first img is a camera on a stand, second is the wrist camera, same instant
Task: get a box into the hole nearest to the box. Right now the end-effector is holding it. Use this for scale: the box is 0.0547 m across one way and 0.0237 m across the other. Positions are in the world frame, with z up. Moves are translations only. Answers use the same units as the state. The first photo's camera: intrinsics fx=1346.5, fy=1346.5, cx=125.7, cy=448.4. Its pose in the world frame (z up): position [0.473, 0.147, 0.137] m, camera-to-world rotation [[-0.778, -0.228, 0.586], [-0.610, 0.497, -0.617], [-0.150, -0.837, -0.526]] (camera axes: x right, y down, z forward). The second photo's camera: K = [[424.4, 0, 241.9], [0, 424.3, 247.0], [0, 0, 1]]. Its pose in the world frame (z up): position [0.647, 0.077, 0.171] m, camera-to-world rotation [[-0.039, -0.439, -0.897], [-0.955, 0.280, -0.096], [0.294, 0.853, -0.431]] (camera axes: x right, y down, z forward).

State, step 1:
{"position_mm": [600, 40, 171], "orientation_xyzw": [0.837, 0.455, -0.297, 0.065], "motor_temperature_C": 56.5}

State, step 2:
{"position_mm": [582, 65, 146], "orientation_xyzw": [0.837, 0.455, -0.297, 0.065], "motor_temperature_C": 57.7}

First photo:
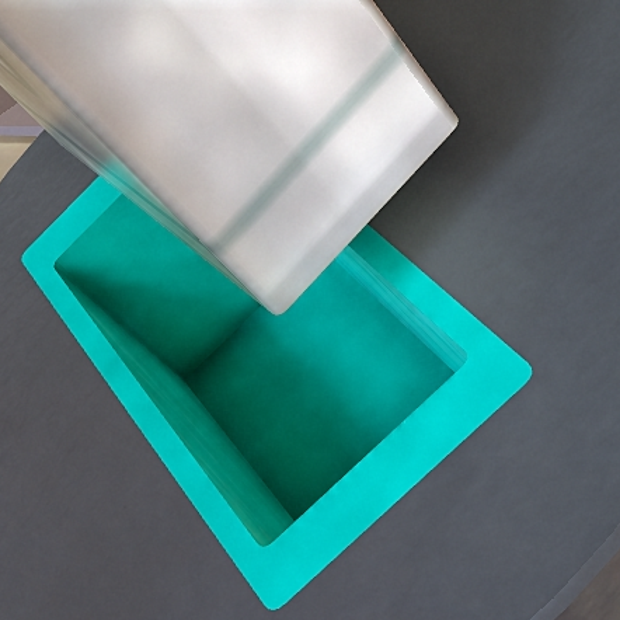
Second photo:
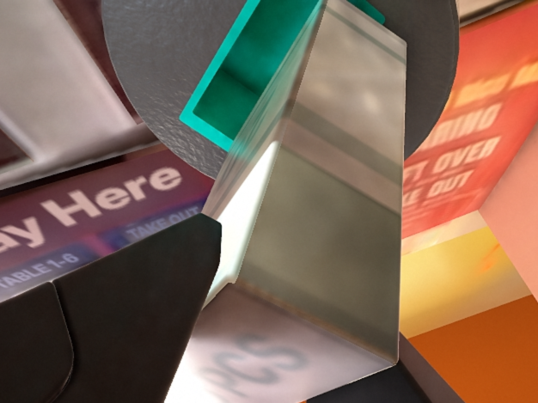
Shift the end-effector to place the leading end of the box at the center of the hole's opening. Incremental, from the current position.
[-3, 7, -16]

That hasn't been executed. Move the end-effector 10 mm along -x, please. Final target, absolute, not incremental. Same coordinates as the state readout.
[572, 65, 146]

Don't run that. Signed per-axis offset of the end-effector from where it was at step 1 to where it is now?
[-18, 25, -25]
